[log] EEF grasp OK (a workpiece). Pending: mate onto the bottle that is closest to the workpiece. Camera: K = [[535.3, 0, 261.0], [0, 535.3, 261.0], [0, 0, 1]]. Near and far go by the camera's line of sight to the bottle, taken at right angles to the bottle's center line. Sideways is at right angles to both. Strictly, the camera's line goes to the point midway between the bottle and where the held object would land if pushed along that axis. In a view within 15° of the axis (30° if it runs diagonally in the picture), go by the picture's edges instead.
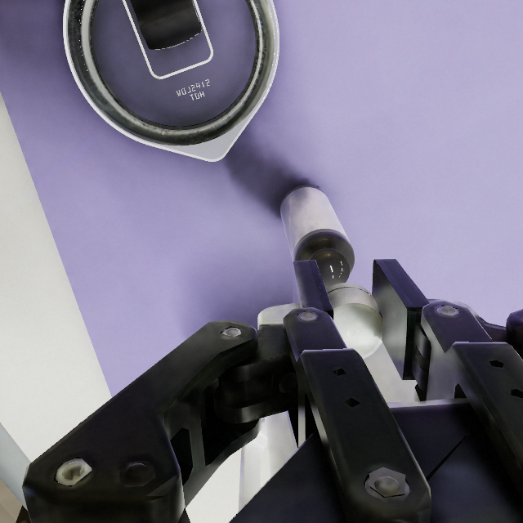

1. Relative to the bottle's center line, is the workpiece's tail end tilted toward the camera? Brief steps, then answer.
Leading end at [343, 312]
10 mm back along its center line: [349, 327]
If it were straight, that would be at [349, 329]
The difference has a component of 1.7 px toward the camera
At about 2.65 px/mm, that's 1.7 / 2.65 = 0.6 mm
Its tail end leans asin(0.6 / 10) = 3° that way, so its leading end points away from the camera
So: yes
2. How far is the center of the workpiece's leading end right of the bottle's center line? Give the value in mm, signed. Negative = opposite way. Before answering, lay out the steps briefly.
Leading end at [343, 312], bottle at [328, 272]
Gap along the axis ≈ 30.2 mm
Pushed straight on, it lands at [327, 269]
Its miss has a component of 0.0 px left
Scale that way ≈ 2.68 px/mm
Offset = 0.0 / 2.68 = 0.0 mm
So: 0.0
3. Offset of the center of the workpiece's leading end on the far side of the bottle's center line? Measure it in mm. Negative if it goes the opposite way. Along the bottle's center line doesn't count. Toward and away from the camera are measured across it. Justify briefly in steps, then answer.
Leading end at [343, 312], bottle at [328, 272]
Gap along the axis ≈ 30.2 mm
Pushed straight on, it lands at [327, 269]
Its miss has a component of 4.0 px toward the camera
Scale that way ≈ 2.31 px/mm
Offset = 4.0 / 2.31 = 1.7 mm
So: -1.7
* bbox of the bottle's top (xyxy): [307, 253, 350, 291]
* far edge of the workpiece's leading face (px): [353, 338]
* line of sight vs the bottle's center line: 30°
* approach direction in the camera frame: [-0.06, -0.45, 0.89]
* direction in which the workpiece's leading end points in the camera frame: [-0.04, -0.40, 0.92]
